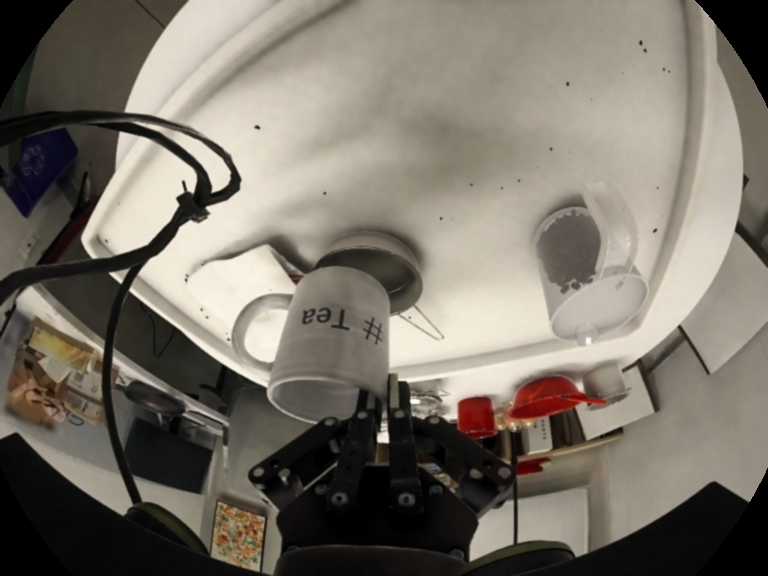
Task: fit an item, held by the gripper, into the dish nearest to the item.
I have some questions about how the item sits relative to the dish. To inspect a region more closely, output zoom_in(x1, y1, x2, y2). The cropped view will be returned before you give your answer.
zoom_in(250, 270, 520, 540)
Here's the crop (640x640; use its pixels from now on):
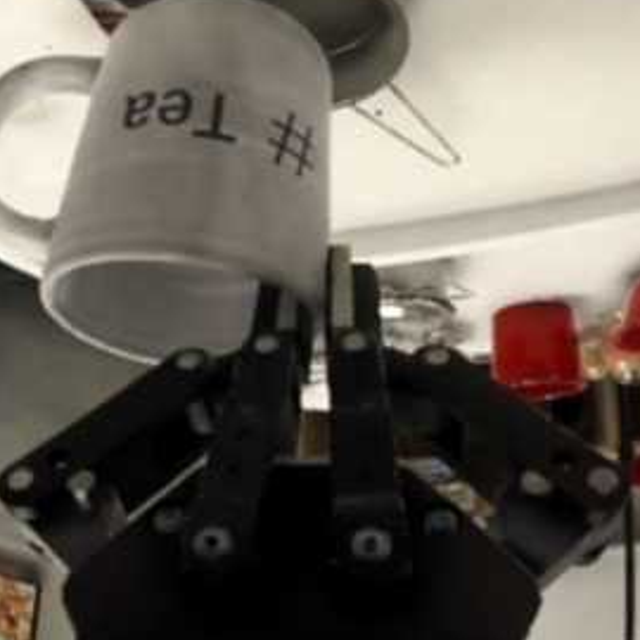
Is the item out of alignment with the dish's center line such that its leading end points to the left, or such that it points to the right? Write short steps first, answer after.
Leading end at x=216, y=76
50 mm back along its center line: x=199, y=192
If it were straight, that would be at x=194, y=201
The difference has a component of 4.5 px to the right
At about 3.15 px/mm, that's 4.5 / 3.15 = 1.4 mm
Its tail end leans asin(1.4 / 50) = 2° that way, so its leading end points to the left
=> left
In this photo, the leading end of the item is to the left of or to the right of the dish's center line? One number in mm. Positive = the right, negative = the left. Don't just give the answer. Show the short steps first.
Leading end at x=216, y=76, dish at x=275, y=42
Gap along the axis ≈ 16.2 mm
Pushed straight in, it lands at x=223, y=41
Its miss has a component of 52.0 px to the left
Scale that way ≈ 2.69 px/mm
Offset = 52.0 / 2.69 = 19.3 mm
=> -19.3
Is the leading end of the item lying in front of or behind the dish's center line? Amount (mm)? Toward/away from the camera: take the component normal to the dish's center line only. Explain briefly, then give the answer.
Leading end at x=216, y=76, dish at x=275, y=42
Gap along the axis ≈ 16.2 mm
Pushed straight in, it lands at x=223, y=41
Its miss has a component of 6.9 px away from the viewer
Scale that way ≈ 1.66 px/mm
Offset = 6.9 / 1.66 = 4.2 mm
=> 4.2 mm behind
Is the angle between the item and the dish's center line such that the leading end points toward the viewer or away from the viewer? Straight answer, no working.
away
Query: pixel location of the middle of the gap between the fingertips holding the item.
x=319, y=272
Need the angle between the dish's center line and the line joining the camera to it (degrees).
52
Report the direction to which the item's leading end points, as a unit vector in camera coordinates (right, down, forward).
[0.01, -0.69, 0.72]
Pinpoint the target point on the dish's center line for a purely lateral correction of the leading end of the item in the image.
x=271, y=78
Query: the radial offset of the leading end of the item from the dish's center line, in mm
19.8
